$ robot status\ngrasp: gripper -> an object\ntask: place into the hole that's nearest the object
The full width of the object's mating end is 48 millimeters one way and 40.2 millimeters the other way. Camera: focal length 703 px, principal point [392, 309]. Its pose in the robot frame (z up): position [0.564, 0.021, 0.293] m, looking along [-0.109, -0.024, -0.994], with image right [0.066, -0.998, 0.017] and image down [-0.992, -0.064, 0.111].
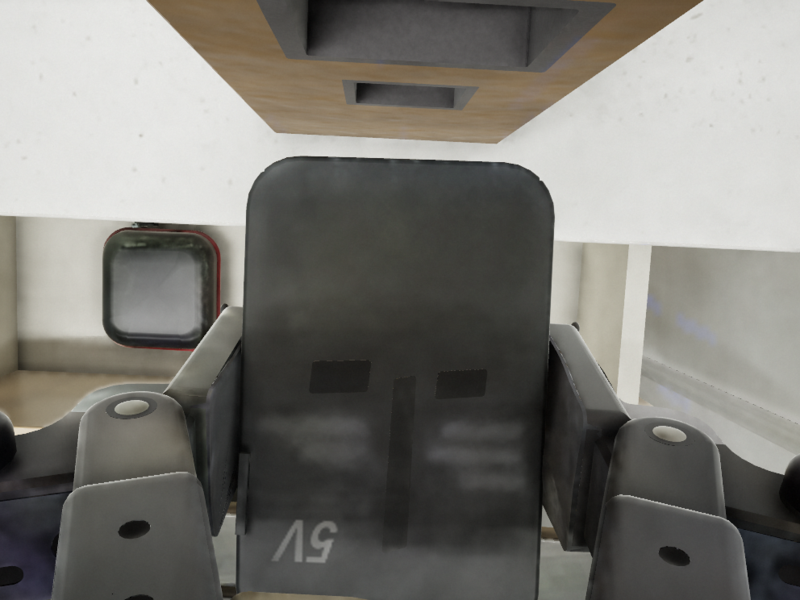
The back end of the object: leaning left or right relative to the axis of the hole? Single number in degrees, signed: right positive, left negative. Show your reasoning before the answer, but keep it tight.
Leading end at [402, 176]
50 mm back along its center line: [391, 450]
If it were straight, that would be at [390, 444]
The difference has a component of 1.9 px right
At about 5.37 px/mm, that's 1.9 / 5.37 = 0.4 mm
Its back end leans asin(0.4 / 50) = 0° that way
Answer: 0

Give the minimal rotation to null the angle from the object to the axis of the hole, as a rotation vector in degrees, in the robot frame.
[0, -5, 0]

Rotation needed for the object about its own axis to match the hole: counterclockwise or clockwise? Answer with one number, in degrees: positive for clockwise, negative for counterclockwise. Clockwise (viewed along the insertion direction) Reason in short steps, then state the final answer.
Across its leading end, its midline runs from [292, 171] to [513, 180]
Matched to the hole, that would run from [291, 171] to [512, 181]
So it's rolled about 1° counterclockwise
Answer: 1

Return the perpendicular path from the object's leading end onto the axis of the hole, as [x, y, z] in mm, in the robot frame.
[0.1, -3.1, -10.2]

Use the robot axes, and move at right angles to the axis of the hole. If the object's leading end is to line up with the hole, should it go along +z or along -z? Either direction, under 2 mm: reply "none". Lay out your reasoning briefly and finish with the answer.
Move right ≈ 2.7 mm, along [0.02, -1.00, 0.04]
Move to the far side ≈ 10.4 mm, along [0.00, -0.04, -1.00]
z: 2.7 × 0.04 + 10.4 × -1.0 = -10.3 mm
Answer: -z

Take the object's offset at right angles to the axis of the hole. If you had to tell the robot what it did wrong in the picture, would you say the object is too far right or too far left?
I'd say it's too far left.

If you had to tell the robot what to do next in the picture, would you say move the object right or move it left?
I'd say move it right.

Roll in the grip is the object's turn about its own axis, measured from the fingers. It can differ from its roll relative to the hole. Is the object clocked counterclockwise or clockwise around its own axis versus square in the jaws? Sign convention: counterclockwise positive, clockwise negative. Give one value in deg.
0

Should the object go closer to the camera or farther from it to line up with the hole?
Farther

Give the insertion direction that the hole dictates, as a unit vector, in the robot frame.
[1.00, 0.02, 0.00]

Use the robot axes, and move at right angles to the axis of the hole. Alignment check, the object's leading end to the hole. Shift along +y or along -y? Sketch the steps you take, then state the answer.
Move right ≈ 2.7 mm, along [0.02, -1.00, 0.04]
Move to the far side ≈ 10.4 mm, along [0.00, -0.04, -1.00]
y: 2.7 × -1.0 + 10.4 × -0.04 = -3.1 mm
Answer: -y

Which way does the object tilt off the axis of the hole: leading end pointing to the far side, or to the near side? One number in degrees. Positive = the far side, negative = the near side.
4
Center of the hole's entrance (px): [423, 35]
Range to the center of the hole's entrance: 14.5 cm
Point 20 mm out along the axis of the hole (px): [418, 142]
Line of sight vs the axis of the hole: 75°
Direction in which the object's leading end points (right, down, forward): [0.04, -1.00, -0.03]
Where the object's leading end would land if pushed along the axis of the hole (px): [409, 18]
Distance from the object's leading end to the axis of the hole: 10.7 mm
